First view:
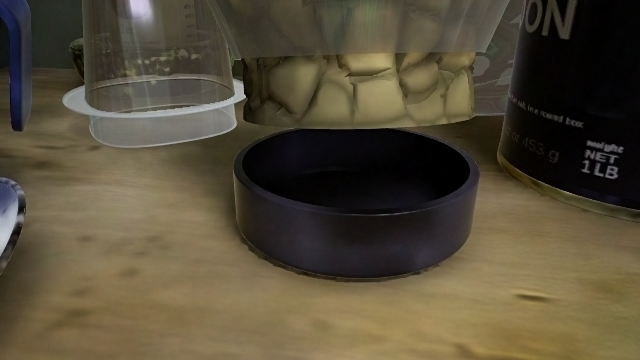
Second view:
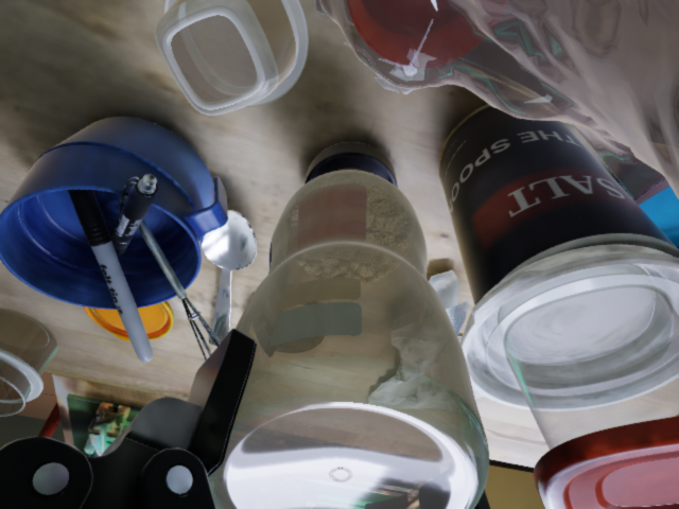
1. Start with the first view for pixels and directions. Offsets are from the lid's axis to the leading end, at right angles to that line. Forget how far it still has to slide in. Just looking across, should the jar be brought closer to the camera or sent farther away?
farther away
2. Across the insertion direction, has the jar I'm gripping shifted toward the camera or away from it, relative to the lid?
It has shifted toward the camera.
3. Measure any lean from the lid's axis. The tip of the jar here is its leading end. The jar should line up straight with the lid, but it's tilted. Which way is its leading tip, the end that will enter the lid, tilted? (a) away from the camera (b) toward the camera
b
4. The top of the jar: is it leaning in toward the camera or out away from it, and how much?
Out away from the camera, 10 degrees
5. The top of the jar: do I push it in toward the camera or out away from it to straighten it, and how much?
In toward the camera, 10 degrees
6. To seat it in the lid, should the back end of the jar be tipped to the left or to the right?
right
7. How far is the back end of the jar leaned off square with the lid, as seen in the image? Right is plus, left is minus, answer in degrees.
-2°
